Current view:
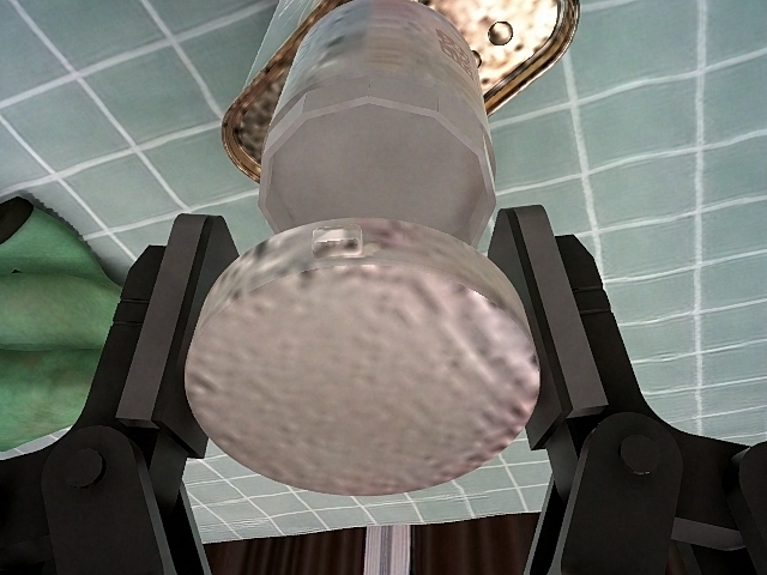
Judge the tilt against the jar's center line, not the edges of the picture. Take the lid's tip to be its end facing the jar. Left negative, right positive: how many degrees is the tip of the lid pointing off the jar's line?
-3°
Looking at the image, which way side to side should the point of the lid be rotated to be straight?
Right
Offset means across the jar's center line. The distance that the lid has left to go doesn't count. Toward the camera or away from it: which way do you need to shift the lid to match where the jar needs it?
Toward
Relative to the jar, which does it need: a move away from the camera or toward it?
toward
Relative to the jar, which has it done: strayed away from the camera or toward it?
away
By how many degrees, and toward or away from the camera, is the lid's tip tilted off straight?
7 degrees, away from the camera.
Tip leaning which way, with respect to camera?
Away from the camera.
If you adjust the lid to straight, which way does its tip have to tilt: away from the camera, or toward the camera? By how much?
Toward the camera, 7 degrees
